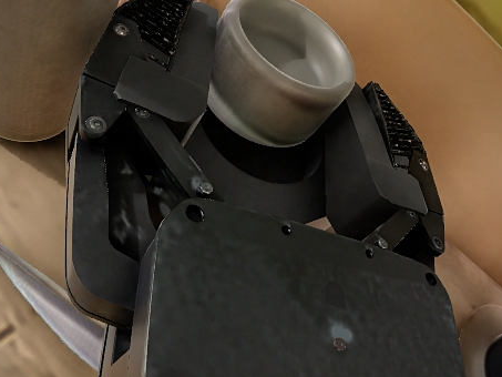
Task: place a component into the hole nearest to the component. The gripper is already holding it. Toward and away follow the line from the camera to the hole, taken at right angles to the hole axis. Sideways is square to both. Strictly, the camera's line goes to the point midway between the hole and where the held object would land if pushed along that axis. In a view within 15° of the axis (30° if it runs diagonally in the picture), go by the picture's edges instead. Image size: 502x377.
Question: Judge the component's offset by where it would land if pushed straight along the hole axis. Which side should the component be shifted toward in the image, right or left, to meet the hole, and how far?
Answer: Right, 10 mm
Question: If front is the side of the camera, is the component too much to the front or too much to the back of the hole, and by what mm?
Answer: Too much to the back, 11 mm.
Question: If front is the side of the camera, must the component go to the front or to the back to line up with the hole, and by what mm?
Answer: To the front, 11 mm.
